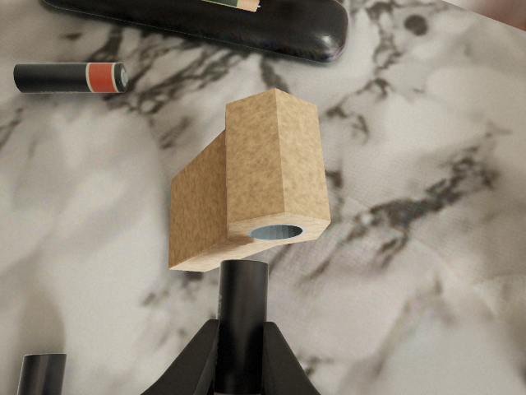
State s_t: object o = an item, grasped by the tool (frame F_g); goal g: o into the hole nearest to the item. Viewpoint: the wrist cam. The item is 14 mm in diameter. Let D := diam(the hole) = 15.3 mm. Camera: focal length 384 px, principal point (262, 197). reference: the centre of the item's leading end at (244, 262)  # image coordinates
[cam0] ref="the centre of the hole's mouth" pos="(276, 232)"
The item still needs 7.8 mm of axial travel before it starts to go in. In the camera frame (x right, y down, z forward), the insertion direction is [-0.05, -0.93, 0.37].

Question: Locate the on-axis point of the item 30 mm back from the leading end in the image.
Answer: (238, 375)
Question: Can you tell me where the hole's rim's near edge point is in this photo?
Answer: (277, 224)
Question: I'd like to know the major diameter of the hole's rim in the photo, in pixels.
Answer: 53 px
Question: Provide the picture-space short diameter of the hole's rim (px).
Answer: 15 px
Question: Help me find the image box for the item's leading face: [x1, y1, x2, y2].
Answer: [220, 258, 269, 265]
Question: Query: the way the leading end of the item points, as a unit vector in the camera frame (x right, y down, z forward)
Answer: [0.04, -0.96, 0.28]
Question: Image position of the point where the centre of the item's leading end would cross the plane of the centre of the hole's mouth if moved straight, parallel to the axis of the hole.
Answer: (243, 236)
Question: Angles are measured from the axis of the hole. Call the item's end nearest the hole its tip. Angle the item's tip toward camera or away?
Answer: away
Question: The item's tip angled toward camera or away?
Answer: toward
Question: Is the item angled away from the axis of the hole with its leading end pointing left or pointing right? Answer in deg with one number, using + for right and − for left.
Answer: 5.3
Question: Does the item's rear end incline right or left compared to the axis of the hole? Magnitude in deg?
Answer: Left, 5.3°
